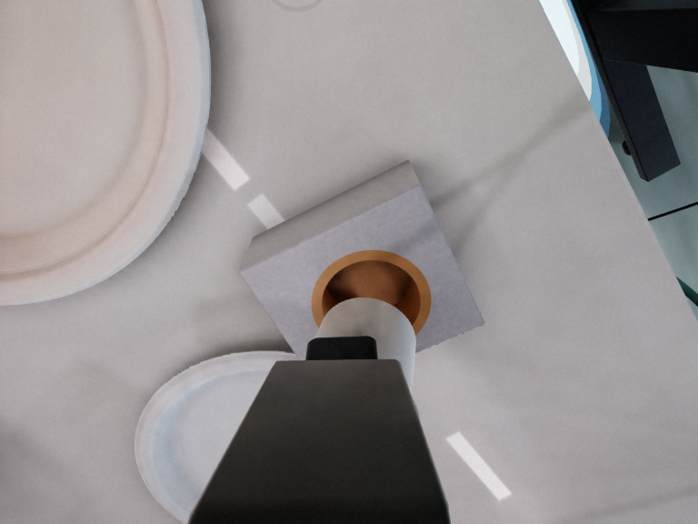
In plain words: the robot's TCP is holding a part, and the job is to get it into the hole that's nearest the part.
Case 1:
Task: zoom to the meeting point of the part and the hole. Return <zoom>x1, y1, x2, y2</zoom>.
<zoom>260, 200, 440, 380</zoom>
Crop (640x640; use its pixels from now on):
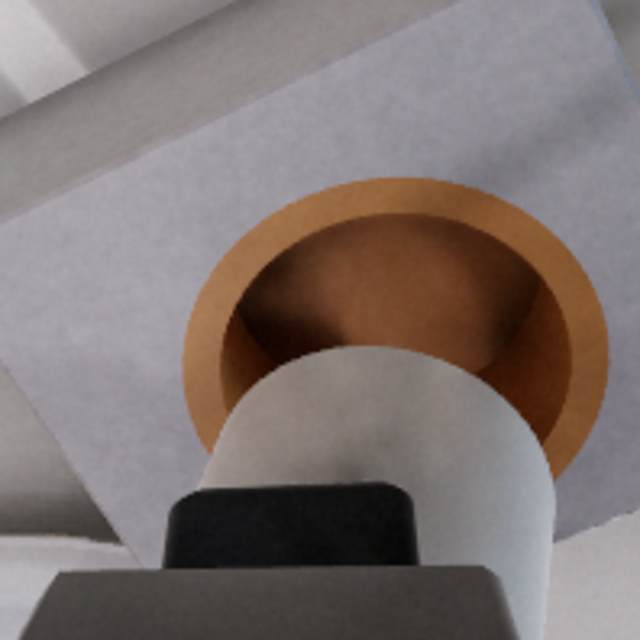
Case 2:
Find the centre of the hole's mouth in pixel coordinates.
[395, 371]
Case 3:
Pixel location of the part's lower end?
[382, 490]
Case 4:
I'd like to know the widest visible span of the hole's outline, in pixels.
351
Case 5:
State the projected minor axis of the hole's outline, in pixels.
301
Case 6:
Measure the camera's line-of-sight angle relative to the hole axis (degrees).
31
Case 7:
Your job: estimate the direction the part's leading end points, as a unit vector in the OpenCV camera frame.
[0.18, -0.43, 0.88]
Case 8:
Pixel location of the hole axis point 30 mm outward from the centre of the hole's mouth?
[410, 517]
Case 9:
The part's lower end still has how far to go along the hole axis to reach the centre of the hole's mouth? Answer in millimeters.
19.6 mm
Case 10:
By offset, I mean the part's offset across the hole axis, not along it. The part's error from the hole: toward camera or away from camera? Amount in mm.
Away from camera, 3.5 mm.
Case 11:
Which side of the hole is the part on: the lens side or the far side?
the far side
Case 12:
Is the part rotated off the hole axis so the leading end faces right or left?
right
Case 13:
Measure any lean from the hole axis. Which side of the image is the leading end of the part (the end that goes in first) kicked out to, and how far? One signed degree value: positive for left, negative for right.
-11°
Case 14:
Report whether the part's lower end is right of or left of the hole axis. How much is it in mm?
2.7 mm left
